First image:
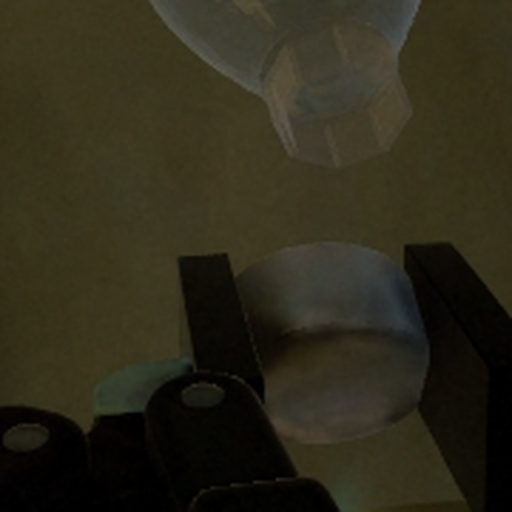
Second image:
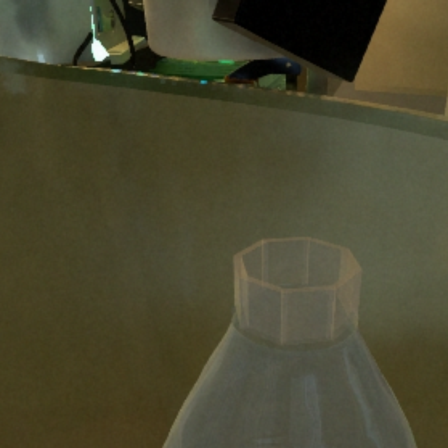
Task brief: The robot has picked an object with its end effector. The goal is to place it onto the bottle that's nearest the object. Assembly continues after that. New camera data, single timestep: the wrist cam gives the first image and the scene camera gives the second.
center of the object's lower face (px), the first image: (314, 304)
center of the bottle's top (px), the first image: (342, 117)
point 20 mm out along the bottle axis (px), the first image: (371, 204)
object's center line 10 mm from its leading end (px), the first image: (327, 362)
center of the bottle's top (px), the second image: (296, 262)
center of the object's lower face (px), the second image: (239, 48)
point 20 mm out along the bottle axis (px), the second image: (300, 149)
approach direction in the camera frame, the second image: [-0.01, 0.85, 0.52]
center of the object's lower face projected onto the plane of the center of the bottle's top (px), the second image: (242, 245)
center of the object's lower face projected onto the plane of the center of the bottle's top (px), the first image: (274, 144)

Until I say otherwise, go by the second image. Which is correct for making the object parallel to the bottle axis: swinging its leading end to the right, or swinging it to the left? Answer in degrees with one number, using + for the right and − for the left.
-2

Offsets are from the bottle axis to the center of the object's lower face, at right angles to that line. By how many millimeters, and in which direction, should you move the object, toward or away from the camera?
6.8 mm toward the camera
